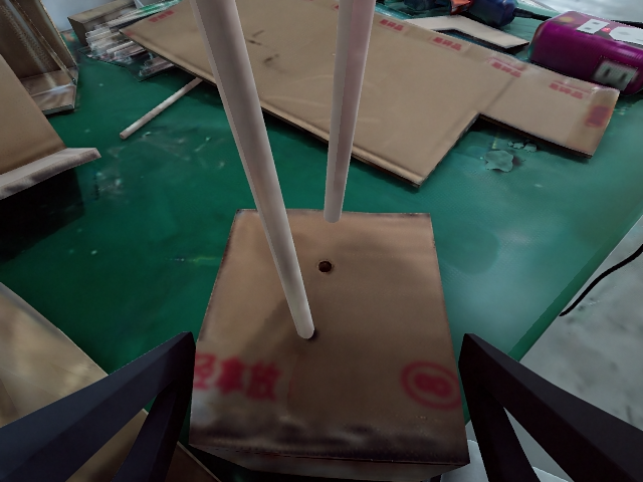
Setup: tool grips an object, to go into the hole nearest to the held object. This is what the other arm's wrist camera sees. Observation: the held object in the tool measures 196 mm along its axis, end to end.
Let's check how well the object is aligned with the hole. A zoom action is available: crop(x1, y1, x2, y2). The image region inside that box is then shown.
crop(180, 70, 440, 330)
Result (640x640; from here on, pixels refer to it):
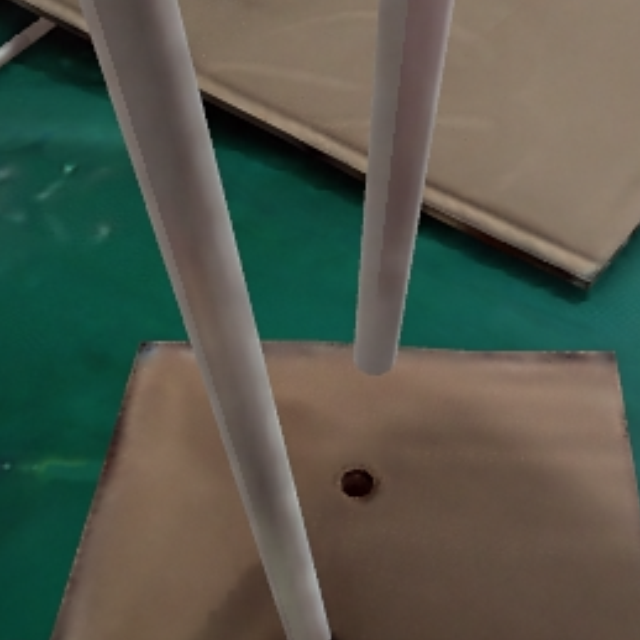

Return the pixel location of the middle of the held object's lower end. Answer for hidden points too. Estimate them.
(374, 359)

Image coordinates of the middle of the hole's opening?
(356, 483)

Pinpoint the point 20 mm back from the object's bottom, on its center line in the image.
(386, 255)

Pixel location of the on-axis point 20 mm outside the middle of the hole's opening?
(353, 381)

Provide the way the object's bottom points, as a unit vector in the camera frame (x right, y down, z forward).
[-0.03, 0.41, 0.91]

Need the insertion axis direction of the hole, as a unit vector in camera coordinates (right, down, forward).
[0.03, 0.63, 0.77]

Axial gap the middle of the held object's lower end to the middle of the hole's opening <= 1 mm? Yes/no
no

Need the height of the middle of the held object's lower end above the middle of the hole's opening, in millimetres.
22.9

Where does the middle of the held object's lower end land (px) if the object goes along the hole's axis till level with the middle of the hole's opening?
(374, 479)

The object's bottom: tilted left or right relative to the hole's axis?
left

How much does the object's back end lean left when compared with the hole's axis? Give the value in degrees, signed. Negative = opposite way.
-3

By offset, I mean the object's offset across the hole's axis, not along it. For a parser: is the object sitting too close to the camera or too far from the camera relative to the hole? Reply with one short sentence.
It is too far from the camera.

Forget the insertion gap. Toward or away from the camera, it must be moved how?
Toward the camera

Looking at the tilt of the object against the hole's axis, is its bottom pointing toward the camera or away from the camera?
away

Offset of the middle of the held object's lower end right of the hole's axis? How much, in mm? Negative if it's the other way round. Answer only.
2.3

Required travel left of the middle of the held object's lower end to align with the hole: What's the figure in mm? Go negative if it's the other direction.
2.3
